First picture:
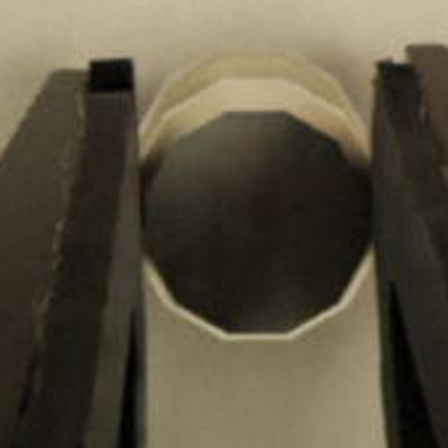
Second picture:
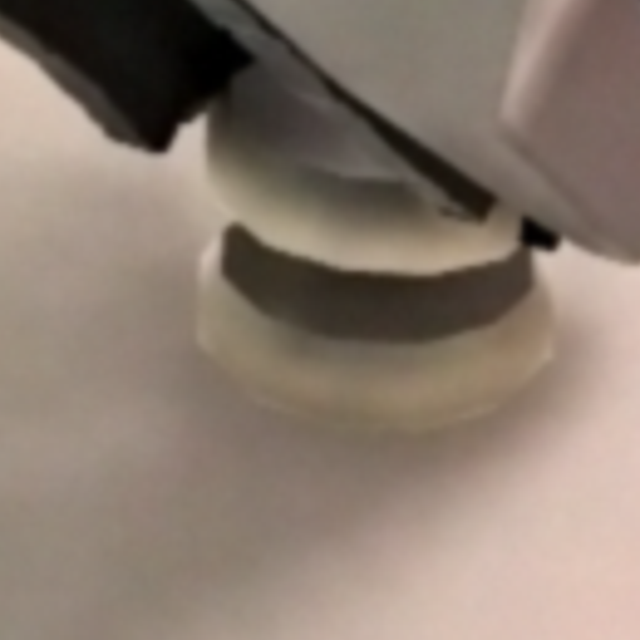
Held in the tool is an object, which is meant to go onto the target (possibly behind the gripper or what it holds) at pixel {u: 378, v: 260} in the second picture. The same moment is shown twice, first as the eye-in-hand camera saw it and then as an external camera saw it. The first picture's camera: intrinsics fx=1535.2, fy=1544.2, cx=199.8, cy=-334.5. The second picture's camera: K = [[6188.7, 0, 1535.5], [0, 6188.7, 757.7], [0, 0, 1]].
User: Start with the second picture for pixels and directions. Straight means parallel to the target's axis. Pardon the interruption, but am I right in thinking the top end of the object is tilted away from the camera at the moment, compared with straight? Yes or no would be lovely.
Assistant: Yes

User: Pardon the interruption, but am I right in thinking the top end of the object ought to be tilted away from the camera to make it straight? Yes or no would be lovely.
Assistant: No

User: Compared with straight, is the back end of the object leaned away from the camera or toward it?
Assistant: Away from the camera
